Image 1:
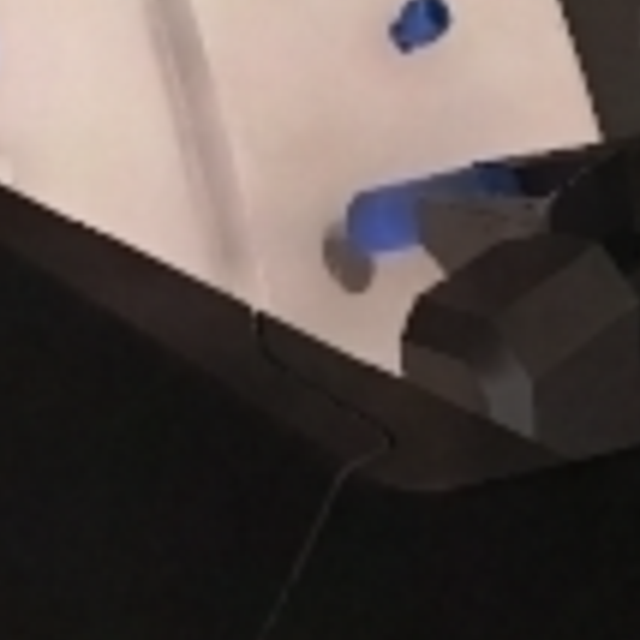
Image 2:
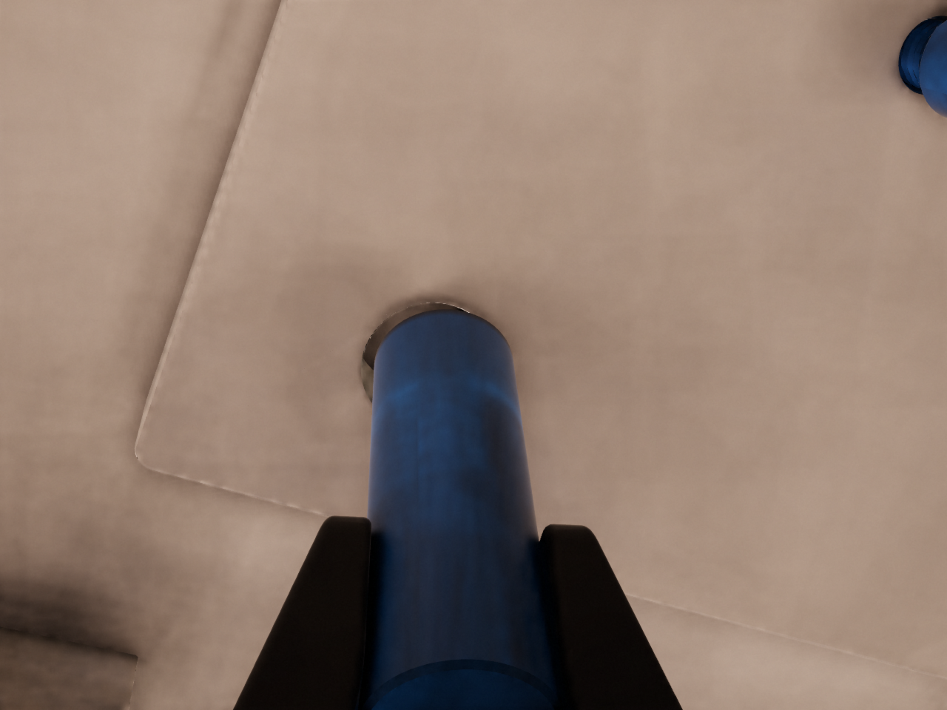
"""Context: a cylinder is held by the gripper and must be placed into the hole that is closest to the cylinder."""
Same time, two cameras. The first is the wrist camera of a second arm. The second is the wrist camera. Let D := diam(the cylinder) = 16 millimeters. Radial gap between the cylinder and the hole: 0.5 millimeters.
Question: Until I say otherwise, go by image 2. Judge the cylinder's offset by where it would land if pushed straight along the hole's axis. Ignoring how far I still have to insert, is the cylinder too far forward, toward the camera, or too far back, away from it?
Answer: It's too far forward.

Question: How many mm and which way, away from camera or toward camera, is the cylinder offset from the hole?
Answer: 5 mm toward the camera.

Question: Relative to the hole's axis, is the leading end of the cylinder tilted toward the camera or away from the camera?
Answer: Toward

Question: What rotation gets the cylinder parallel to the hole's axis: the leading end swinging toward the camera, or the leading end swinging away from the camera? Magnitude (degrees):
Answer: 9° away
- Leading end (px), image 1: [367, 223]
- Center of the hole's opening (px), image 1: [349, 258]
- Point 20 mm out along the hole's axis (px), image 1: [399, 230]
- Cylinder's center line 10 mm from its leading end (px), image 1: [393, 218]
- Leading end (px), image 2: [443, 365]
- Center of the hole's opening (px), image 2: [430, 367]
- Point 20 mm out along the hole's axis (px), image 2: [454, 441]
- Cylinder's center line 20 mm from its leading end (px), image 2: [449, 481]
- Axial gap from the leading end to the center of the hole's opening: 1.2 cm
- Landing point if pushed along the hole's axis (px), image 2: [430, 328]
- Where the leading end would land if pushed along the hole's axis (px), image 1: [339, 239]

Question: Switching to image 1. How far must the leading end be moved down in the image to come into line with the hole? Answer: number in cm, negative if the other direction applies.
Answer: 0.5

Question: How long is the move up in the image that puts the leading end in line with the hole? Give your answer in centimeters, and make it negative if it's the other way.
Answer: -0.5
